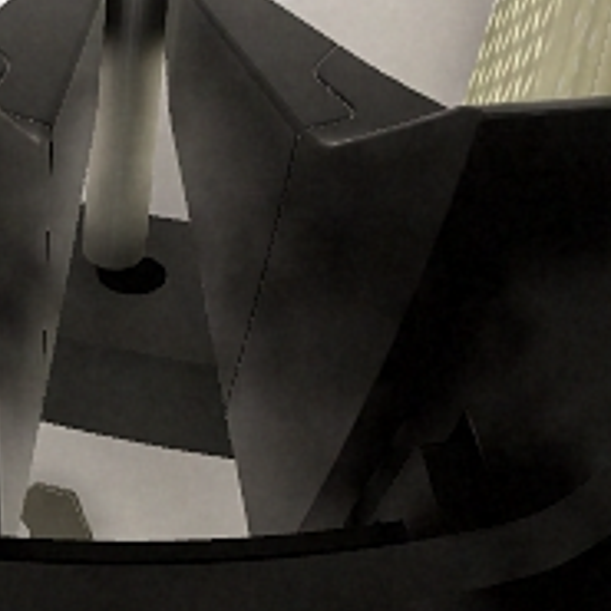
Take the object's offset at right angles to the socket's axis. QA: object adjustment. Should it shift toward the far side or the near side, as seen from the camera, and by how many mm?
Near side, 2.6 mm
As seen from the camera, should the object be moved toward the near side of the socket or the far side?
near
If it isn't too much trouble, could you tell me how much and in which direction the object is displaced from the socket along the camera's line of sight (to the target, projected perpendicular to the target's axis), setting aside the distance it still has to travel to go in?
2.6 mm away from the camera
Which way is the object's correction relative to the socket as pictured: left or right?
Right
